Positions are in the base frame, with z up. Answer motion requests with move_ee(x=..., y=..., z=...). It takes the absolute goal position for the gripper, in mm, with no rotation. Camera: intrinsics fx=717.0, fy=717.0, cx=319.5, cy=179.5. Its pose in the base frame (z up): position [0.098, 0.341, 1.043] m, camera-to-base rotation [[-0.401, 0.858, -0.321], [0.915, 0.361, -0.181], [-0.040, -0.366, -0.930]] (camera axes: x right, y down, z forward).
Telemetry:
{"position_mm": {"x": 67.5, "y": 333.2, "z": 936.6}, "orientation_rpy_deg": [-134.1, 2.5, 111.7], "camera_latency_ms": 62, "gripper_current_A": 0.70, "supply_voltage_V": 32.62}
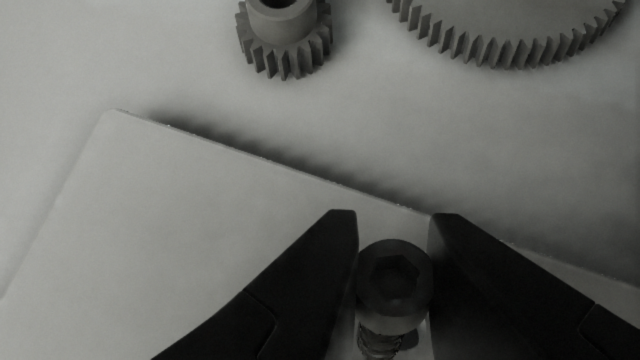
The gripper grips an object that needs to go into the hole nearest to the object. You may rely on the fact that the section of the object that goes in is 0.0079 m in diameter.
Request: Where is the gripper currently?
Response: {"x": 67.5, "y": 333.2, "z": 936.6}
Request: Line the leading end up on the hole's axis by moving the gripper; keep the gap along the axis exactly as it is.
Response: move_ee(x=62.0, y=335.9, z=936.6)
